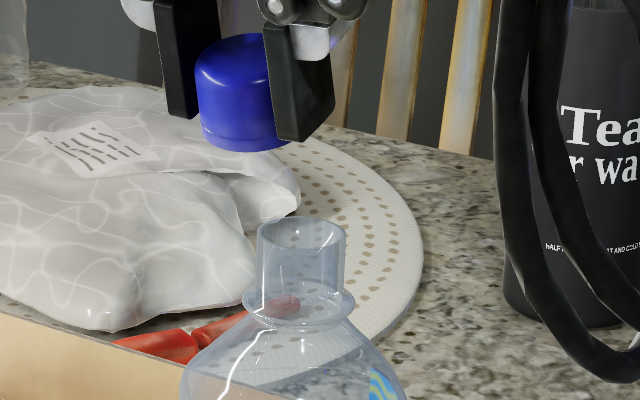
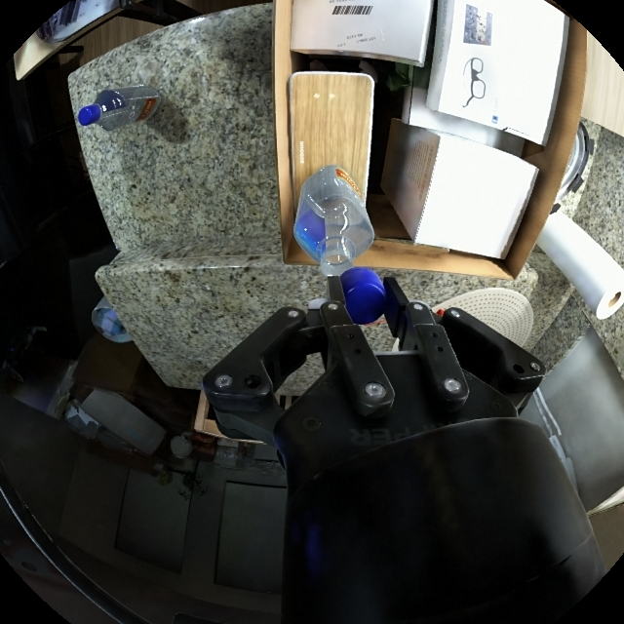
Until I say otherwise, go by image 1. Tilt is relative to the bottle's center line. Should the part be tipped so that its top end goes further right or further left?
right
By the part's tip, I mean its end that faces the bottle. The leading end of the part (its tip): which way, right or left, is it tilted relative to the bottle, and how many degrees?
Right, 8°
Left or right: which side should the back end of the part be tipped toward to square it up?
Right
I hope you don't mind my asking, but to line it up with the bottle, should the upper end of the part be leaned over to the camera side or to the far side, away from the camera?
Far side
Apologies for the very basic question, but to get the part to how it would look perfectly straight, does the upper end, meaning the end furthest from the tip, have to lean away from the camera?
Yes
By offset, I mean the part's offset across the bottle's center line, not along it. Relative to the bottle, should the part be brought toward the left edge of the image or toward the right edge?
It should be brought toward the right edge.
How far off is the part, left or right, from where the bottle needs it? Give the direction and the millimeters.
13.8 mm left
